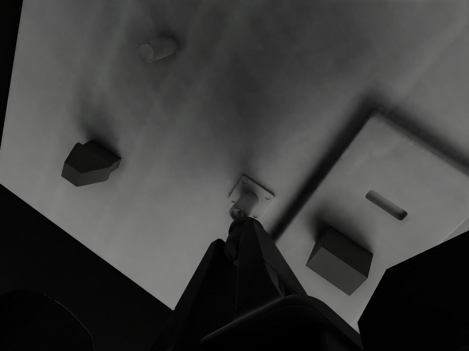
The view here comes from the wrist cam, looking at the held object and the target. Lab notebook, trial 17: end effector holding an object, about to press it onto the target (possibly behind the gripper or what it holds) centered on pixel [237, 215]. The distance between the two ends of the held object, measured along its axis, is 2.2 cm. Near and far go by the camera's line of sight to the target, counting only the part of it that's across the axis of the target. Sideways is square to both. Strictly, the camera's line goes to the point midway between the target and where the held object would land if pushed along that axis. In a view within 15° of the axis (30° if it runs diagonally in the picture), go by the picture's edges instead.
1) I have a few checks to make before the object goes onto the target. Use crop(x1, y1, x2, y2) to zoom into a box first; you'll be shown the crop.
crop(190, 190, 290, 290)
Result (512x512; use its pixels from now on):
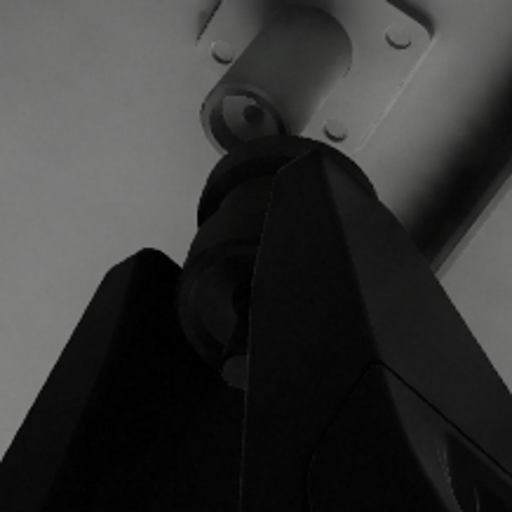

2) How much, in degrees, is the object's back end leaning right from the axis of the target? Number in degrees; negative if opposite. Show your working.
Leading end at (292, 209)
20 mm back along its center line: (248, 354)
If it were straight, that would be at (193, 350)
The difference has a component of 46.6 px right
At about 13.59 px/mm, that's 46.6 / 13.59 = 3.4 mm
Its back end leans asin(3.4 / 20) = 10° that way, so its leading end points left
=> 10

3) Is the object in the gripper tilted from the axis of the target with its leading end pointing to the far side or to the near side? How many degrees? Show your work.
Leading end at (292, 209)
20 mm back along its center line: (248, 354)
If it were straight, that would be at (193, 350)
The difference has a component of 25.7 px to the near side
At about 9.85 px/mm, that's 25.7 / 9.85 = 2.6 mm
Its back end leans asin(2.6 / 20) = 7° that way, so its leading end points to the far side
=> far side, 7 degrees

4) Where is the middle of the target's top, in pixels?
(243, 128)

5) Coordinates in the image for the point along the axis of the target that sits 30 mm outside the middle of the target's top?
(84, 332)

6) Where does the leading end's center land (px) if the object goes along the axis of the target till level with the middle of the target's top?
(316, 175)
